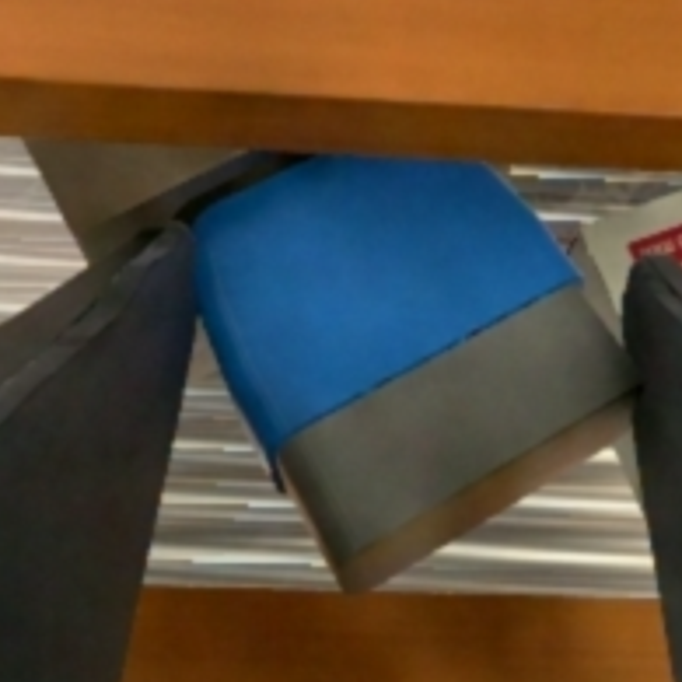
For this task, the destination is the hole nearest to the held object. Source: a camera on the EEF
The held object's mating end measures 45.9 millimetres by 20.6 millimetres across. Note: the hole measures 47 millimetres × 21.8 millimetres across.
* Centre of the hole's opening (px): (325,166)
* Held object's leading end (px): (308,190)
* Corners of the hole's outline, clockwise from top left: (168,210), (469,60), (452,131), (186,269)
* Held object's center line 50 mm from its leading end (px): (494,483)
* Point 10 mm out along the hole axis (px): (360,221)
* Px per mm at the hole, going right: 6.9
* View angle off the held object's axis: 58.6 degrees
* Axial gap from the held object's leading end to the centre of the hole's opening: 1.8 mm
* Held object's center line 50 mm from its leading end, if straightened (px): (497,493)
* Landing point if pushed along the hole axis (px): (302,180)
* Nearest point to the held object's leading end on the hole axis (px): (331,176)
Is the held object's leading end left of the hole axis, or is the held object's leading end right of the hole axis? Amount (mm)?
Left, 3.9 mm
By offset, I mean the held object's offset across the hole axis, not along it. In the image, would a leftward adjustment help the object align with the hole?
No
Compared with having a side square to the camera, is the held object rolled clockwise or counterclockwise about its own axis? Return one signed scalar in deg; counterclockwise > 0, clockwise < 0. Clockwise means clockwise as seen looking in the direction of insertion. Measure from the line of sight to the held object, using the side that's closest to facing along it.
-12.4
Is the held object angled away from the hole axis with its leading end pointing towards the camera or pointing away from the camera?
Away
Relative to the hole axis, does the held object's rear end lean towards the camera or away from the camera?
Towards
